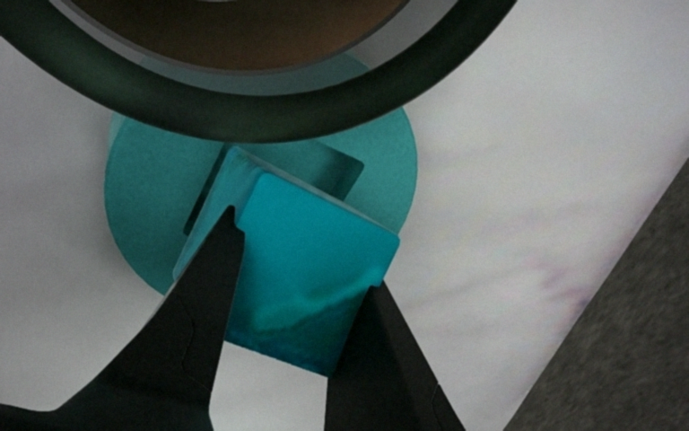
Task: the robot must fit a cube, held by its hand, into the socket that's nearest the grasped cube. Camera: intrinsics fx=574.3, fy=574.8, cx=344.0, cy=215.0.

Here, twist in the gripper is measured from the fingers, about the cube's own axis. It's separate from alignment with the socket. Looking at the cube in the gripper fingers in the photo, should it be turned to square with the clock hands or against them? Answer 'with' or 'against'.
against
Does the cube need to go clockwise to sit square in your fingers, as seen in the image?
No
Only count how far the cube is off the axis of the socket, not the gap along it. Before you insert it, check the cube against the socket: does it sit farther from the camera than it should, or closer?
Farther
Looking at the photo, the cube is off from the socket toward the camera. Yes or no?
No
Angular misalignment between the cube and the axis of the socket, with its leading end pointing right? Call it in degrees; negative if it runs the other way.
-10
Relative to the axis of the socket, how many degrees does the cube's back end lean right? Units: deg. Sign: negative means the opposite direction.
10
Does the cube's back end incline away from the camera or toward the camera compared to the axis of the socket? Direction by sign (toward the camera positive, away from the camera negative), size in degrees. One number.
18
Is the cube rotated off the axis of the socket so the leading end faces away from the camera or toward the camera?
Away
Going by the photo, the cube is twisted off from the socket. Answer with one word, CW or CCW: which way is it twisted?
CW
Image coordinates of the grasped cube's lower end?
x=261, y=237
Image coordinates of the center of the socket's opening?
x=273, y=197
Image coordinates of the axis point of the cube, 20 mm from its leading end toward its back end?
x=280, y=253
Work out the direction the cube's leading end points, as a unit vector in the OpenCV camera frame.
[-0.37, -0.17, 0.91]
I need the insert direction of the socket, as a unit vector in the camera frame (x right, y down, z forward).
[-0.30, -0.51, 0.81]
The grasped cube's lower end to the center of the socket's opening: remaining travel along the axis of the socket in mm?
13.3 mm
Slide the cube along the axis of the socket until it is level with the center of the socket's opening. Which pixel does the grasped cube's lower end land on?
x=253, y=213
